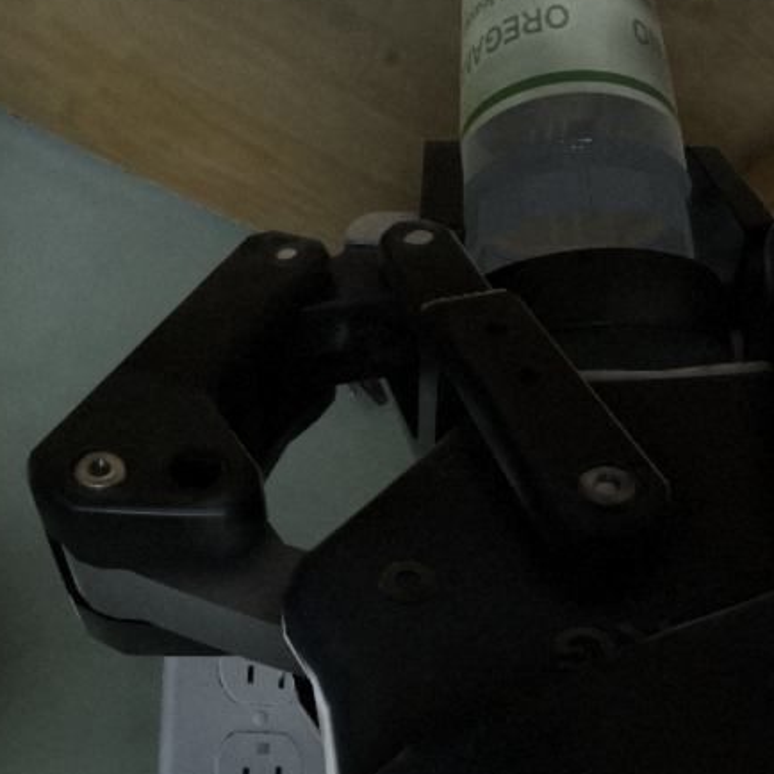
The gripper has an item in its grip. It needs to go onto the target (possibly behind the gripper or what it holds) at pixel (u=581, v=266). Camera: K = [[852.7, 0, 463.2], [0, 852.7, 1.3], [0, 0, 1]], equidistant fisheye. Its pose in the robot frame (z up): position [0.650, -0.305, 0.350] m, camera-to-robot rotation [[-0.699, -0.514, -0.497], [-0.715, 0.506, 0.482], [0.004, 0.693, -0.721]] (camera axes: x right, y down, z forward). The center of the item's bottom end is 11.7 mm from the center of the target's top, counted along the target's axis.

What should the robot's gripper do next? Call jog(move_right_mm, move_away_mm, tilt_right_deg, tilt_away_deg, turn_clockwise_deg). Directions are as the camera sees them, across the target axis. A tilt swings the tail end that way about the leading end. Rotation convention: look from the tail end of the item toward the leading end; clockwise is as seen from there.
jog(-0.2, 3.0, 0, 0, 0)

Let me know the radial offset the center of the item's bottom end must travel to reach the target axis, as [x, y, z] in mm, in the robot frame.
[-2.3, 1.8, 0.0]

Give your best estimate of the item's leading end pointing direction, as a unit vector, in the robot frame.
[0.00, 0.00, -1.00]

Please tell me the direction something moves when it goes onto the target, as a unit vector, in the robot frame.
[0.00, 0.00, -1.00]

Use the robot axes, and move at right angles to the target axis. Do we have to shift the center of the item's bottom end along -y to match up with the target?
No
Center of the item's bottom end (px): (586, 315)
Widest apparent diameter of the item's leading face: 280 px
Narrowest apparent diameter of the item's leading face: 117 px
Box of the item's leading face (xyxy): [446, 246, 725, 366]
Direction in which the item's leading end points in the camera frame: [-0.01, -0.69, 0.72]
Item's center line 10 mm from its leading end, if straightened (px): (591, 365)
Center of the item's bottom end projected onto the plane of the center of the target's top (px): (581, 259)
